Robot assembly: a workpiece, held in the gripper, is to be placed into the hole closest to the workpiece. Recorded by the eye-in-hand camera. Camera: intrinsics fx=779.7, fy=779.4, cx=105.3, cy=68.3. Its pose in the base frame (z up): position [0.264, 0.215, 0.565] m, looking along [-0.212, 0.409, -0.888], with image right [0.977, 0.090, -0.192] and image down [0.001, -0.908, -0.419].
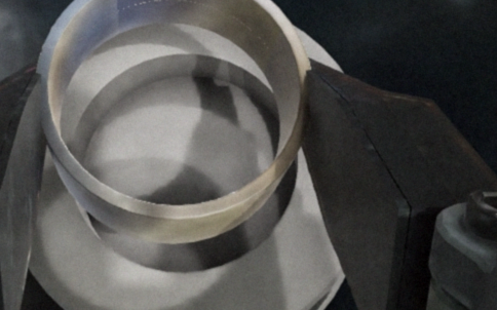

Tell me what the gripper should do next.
Tilt the workpiece's top 8 degrees left and 4 degrees away from the camera, pivoting on its bottom. Then slide it straight in.
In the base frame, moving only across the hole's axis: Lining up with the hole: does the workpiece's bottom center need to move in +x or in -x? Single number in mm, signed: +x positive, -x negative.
0.1
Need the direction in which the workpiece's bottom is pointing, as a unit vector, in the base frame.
[-0.15, 0.02, -0.99]
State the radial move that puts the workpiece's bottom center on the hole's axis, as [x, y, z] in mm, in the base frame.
[0.1, -0.4, 0.0]
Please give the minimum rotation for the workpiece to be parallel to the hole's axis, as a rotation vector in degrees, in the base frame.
[-1, -9, 0]
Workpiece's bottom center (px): [169, 121]
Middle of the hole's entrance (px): [180, 156]
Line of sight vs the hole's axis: 19 degrees
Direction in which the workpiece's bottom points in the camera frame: [0.04, 0.39, 0.92]
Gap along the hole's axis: 18.3 mm
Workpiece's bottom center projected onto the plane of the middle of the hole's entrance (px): [179, 154]
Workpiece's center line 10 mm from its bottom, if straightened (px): [162, 100]
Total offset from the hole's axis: 0.5 mm
